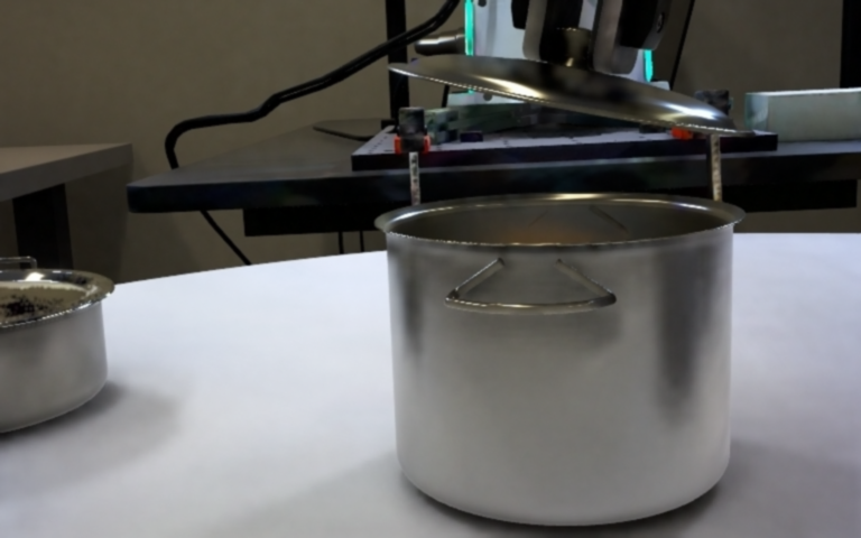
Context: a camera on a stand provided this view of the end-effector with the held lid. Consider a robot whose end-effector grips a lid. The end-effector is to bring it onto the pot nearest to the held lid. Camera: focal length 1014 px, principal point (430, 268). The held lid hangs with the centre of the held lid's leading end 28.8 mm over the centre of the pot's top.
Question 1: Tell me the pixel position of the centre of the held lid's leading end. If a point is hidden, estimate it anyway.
(567, 100)
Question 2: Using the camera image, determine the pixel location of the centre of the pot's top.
(555, 213)
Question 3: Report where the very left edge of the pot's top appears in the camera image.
(375, 217)
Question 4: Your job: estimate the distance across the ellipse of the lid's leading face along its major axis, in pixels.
374
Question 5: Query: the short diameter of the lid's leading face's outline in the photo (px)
17
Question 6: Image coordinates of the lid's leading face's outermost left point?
(388, 67)
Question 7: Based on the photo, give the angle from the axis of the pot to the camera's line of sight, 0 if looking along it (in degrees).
82
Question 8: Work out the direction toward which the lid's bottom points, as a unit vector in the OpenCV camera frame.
[-0.17, 0.96, 0.23]
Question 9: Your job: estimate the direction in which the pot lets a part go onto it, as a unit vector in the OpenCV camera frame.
[0.04, 0.98, 0.19]
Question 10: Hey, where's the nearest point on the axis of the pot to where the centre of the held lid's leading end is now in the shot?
(553, 102)
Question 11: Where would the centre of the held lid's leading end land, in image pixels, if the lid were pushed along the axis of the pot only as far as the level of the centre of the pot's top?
(569, 209)
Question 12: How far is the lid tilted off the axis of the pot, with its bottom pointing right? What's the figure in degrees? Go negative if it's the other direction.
-12
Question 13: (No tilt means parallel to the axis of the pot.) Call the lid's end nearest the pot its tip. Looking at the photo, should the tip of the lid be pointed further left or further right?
It should be pointed further right.
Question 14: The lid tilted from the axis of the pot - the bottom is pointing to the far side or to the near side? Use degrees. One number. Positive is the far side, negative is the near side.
1
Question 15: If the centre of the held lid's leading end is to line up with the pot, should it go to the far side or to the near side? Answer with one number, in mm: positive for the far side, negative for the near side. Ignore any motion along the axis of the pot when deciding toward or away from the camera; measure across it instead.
-8.3
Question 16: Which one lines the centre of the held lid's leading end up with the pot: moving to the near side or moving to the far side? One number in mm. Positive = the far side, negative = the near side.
-8.3
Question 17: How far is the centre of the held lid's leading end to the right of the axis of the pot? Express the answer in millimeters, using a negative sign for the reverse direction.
3.6
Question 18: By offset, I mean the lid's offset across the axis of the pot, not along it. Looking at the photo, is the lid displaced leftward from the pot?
No
